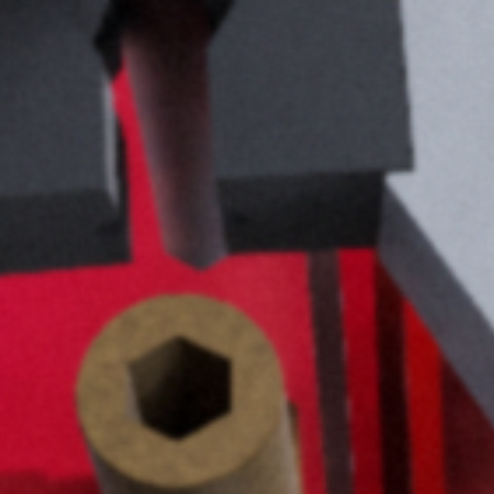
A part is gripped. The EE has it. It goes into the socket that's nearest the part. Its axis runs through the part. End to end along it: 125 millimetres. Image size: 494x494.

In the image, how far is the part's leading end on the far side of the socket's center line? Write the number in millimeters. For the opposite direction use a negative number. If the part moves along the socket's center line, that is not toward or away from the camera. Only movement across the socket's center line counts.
0.1
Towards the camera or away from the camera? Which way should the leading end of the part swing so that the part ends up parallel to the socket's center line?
Towards
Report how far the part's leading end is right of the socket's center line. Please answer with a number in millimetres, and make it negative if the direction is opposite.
4.2
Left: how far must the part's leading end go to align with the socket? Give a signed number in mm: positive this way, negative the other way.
4.2
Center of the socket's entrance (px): [178, 387]
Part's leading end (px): [200, 231]
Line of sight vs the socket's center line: 23°
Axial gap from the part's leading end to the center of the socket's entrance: 27.6 mm
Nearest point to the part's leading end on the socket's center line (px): [145, 244]
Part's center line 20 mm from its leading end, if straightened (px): [176, 101]
